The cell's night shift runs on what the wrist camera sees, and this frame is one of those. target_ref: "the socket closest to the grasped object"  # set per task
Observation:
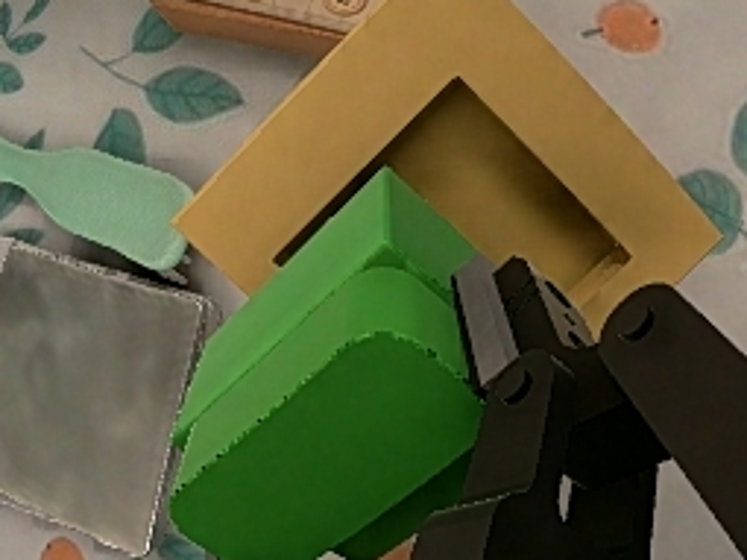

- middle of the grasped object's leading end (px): [390, 342]
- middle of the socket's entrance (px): [455, 260]
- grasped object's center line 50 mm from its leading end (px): [392, 487]
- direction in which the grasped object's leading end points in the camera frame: [0.00, -0.32, 0.95]
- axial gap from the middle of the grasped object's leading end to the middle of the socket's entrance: 2.01 cm
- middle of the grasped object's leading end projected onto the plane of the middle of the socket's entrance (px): [390, 309]
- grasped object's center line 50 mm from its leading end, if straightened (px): [388, 462]
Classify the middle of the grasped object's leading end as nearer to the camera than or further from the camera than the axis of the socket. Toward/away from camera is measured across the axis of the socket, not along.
further
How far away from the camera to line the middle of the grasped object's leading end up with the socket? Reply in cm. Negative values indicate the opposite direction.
-1.17
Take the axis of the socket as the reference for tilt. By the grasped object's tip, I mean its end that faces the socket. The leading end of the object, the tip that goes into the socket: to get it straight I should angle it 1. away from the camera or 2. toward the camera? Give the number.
1
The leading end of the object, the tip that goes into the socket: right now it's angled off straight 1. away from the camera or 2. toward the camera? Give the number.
2
